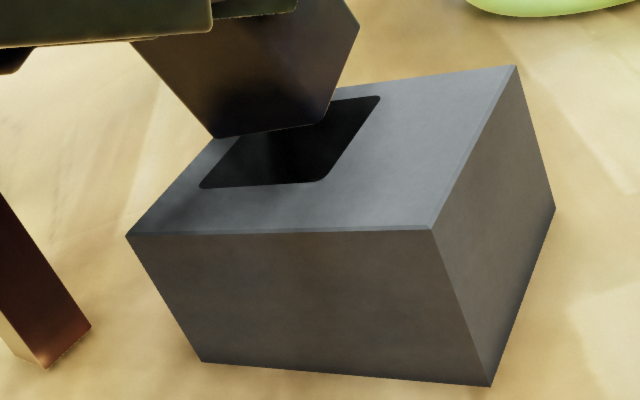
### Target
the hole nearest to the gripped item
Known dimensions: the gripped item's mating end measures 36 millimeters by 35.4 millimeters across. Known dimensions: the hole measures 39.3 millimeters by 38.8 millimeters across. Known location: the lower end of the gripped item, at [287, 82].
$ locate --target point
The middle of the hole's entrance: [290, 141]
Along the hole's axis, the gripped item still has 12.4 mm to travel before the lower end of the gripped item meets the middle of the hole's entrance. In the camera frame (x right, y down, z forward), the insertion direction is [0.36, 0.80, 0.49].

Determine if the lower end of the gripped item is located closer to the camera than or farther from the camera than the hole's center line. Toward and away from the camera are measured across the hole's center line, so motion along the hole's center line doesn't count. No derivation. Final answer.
farther
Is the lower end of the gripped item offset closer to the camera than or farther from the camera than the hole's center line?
farther
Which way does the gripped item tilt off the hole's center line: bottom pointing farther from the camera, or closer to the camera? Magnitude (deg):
farther, 10 degrees
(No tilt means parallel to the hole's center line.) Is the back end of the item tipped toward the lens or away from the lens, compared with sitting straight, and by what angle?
Toward the lens, 10°
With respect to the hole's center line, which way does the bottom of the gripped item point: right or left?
right
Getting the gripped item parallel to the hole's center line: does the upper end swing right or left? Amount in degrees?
right, 11 degrees
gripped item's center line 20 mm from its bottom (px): [244, 25]
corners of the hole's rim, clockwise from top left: [264, 109], [384, 94], [322, 181], [194, 189]
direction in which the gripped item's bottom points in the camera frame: [0.50, 0.61, 0.62]
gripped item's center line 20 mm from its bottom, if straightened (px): [256, 12]
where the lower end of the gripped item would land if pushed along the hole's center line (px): [305, 123]
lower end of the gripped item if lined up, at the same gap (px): [271, 100]
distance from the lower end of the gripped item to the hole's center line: 8.8 mm
